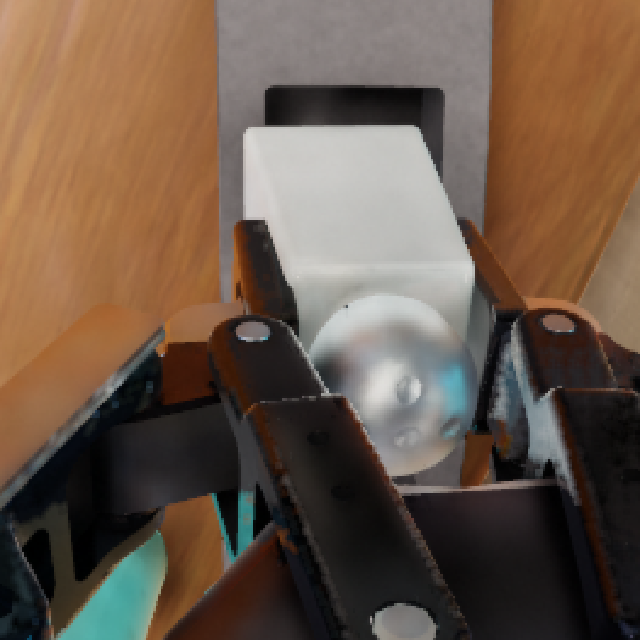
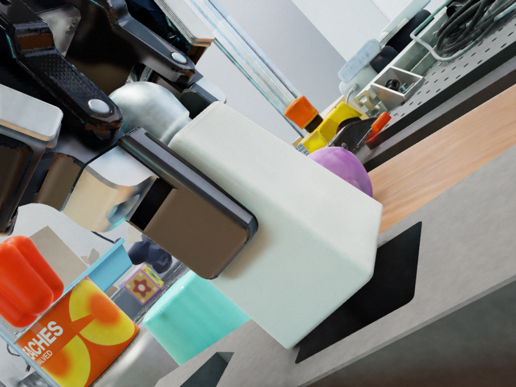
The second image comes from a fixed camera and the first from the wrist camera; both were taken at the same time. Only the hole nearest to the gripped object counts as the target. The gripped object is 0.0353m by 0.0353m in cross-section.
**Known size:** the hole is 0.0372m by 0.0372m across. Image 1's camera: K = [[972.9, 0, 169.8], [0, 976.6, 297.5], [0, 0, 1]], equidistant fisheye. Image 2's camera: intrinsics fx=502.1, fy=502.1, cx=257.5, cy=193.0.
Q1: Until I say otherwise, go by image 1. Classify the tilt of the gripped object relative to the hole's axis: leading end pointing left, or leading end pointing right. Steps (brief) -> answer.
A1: Leading end at (329, 206)
50 mm back along its center line: (371, 329)
If it were straight, that would be at (354, 284)
The difference has a component of 20.9 px right
At about 6.25 px/mm, that's 20.9 / 6.25 = 3.3 mm
Its back end leans asin(3.3 / 50) = 4° that way, so its leading end points left
Answer: left
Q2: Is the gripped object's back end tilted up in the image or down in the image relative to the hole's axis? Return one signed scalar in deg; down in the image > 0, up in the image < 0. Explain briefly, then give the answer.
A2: Leading end at (329, 206)
50 mm back along its center line: (371, 329)
If it were straight, that would be at (354, 284)
The difference has a component of 46.4 px down in the image
At about 5.99 px/mm, that's 46.4 / 5.99 = 7.7 mm
Its back end leans asin(7.7 / 50) = 9° that way, so its leading end points up in the image
Answer: +9
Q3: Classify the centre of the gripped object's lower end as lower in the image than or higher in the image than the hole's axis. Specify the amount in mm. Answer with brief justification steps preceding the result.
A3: Leading end at (329, 206), hole at (354, 175)
Gap along the axis ≈ 4.3 mm
Pushed straight in, it lands at (328, 201)
Its miss has a component of 26.3 px down in the image
Scale that way ≈ 4.69 px/mm
Offset = 26.3 / 4.69 = 5.6 mm
Answer: lower, 5.6 mm
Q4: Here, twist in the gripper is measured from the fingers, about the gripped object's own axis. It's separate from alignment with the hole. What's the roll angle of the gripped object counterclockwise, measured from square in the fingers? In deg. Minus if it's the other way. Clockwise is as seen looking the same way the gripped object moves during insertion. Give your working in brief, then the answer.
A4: Across its leading end, its midline runs from (244, 207) to (413, 204)
Square in the fingers, that would run from (244, 206) to (413, 206)
So it's rolled about 1° counterclockwise
Answer: +1
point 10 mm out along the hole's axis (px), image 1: (359, 186)
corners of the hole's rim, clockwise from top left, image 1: (264, 86), (444, 87), (437, 261), (265, 261)
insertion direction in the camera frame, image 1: [0.08, -0.33, 0.94]
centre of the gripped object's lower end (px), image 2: (338, 276)
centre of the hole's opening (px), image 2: (360, 289)
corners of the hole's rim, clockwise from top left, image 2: (325, 282), (422, 219), (413, 300), (293, 366)
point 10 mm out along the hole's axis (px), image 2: (335, 262)
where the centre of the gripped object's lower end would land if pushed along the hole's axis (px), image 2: (349, 286)
